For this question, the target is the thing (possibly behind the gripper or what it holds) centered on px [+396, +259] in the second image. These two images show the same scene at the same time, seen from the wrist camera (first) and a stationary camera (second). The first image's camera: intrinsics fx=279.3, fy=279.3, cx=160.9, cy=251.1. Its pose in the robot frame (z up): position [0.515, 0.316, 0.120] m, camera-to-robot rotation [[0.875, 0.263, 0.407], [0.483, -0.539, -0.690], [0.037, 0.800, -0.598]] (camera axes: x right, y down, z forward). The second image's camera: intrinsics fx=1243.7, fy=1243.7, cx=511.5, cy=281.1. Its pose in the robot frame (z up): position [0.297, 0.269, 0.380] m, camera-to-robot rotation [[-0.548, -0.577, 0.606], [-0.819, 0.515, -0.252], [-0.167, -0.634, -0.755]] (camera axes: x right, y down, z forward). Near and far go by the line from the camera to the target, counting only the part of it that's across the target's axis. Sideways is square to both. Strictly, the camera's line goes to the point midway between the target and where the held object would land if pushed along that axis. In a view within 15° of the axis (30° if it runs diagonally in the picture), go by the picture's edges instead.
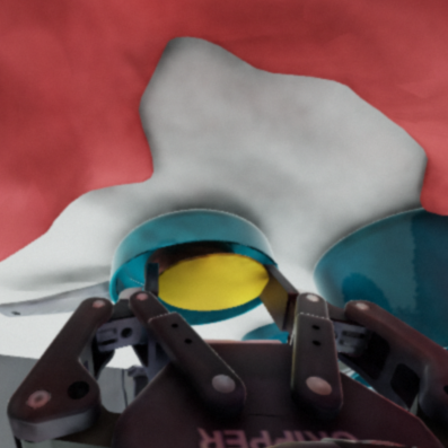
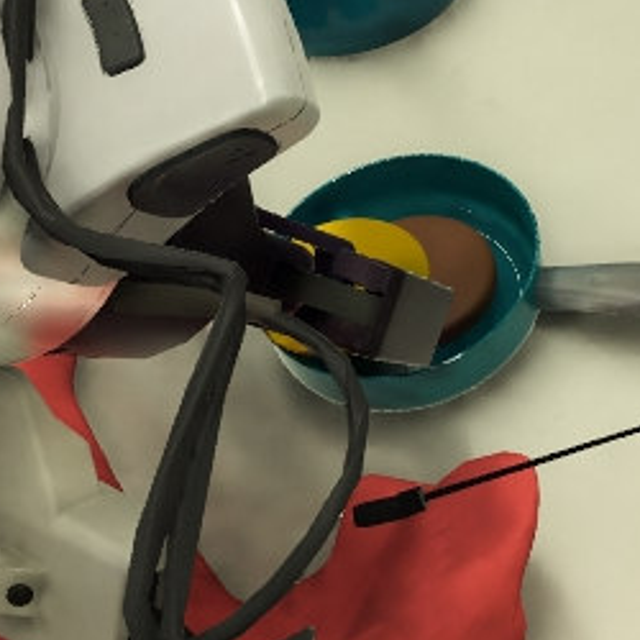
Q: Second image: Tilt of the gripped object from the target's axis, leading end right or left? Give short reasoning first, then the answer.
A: Leading end at (342, 287)
10 mm back along its center line: (336, 270)
If it were straight, that would be at (335, 270)
The difference has a component of 1.2 px right
At about 2.74 px/mm, that's 1.2 / 2.74 = 0.4 mm
Its back end leans asin(0.4 / 10) = 2° that way, so its leading end points left
So: left

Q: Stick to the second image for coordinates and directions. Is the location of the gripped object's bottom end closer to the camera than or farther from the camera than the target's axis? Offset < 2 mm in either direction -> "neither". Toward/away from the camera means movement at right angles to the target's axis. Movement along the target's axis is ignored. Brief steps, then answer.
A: The second image: leading end at (342, 287), target at (396, 259)
The first image: leading end at (210, 284), target at (192, 292)
Let g be the gap along the axis, d the offset away from the second image's camera, and s the offset to the right in the second image
s ≈ -22.7 mm
In the second image it looks -3.0 mm out along the axis: 0.69 g + 0.72 d + 0.02 s = -3.0
In the first image it looks 10.7 mm across the axis (right is positive): 0.63 d - 0.77 s = 10.7
Solving: g = 7.5 mm, d = -10.8 mm
So: closer
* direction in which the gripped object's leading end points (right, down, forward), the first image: [0.00, -0.81, 0.58]
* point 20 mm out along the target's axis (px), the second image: (383, 225)
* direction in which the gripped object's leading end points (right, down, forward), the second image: [0.12, 0.64, 0.76]
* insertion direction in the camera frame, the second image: [0.17, 0.63, 0.76]
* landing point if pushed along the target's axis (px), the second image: (348, 300)
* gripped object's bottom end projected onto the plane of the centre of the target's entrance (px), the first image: (208, 272)

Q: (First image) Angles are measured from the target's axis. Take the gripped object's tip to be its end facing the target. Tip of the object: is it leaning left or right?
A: Right.

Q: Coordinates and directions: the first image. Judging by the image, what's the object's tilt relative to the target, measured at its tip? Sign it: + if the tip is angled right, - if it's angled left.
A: 2°
